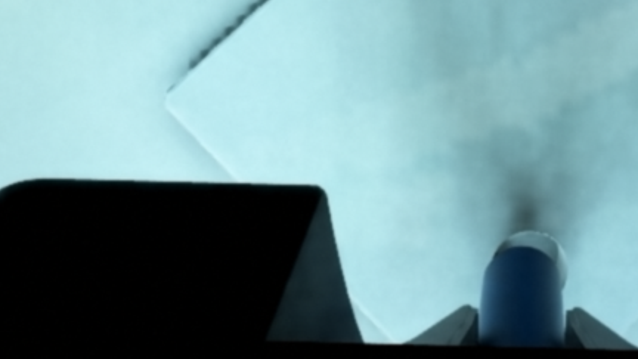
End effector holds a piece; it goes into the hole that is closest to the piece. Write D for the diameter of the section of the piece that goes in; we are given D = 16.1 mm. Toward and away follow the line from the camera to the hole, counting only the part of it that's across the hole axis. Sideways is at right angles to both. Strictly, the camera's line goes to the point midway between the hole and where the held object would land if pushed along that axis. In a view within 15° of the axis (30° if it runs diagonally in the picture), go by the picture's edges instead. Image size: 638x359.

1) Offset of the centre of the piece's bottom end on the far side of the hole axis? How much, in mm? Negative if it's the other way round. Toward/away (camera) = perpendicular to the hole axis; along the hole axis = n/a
-1.7
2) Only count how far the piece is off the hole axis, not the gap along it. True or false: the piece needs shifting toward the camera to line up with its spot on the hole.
False
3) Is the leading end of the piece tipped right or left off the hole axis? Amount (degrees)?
right, 8.0°
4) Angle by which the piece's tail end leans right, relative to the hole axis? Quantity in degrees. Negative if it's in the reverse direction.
-8.0
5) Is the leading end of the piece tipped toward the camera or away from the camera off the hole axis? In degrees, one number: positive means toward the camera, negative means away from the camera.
3.1
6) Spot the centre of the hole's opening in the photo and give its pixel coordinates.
(529, 270)
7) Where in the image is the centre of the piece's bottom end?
(521, 283)
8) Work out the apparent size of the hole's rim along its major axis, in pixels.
80 px
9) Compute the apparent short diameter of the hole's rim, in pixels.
76 px
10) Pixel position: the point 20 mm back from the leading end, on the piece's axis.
(521, 329)
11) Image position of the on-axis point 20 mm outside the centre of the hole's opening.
(540, 301)
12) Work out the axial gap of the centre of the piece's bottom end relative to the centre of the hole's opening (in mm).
11.1 mm
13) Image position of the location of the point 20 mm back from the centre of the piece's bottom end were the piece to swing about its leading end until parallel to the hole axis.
(533, 318)
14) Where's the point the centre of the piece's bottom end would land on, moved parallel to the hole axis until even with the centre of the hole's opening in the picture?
(516, 267)
